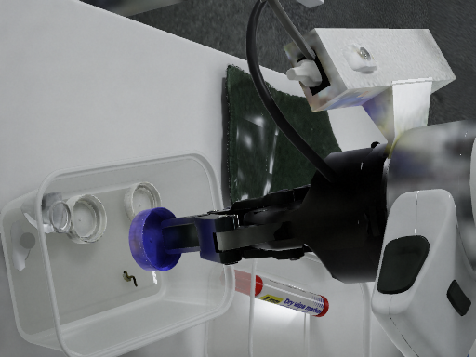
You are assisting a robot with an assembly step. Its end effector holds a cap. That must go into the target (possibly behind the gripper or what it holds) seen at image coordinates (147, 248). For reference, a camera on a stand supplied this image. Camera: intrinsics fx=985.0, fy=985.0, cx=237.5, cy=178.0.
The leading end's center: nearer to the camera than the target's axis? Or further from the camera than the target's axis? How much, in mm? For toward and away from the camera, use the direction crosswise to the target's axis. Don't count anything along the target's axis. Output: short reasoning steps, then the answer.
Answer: Leading end at (149, 240), target at (147, 248)
Gap along the axis ≈ 3.5 mm
Pushed straight in, it lands at (145, 240)
Its miss has a component of 1.5 px nearer to the camera
Scale that way ≈ 1.06 px/mm
Offset = 1.5 / 1.06 = 1.4 mm
Answer: nearer, 1.4 mm
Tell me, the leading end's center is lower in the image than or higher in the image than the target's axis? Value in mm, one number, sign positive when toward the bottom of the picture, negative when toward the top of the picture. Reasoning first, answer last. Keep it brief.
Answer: Leading end at (149, 240), target at (147, 248)
Gap along the axis ≈ 3.5 mm
Pushed straight in, it lands at (145, 240)
Its miss has a component of 8.1 px toward the top of the picture
Scale that way ≈ 1.58 px/mm
Offset = 8.1 / 1.58 = 5.1 mm
Answer: -5.1
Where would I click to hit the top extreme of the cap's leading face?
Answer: (146, 209)
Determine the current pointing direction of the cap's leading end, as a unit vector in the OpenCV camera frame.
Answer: [-0.80, 0.12, 0.59]
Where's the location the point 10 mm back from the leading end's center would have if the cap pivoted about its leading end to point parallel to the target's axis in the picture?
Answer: (161, 239)
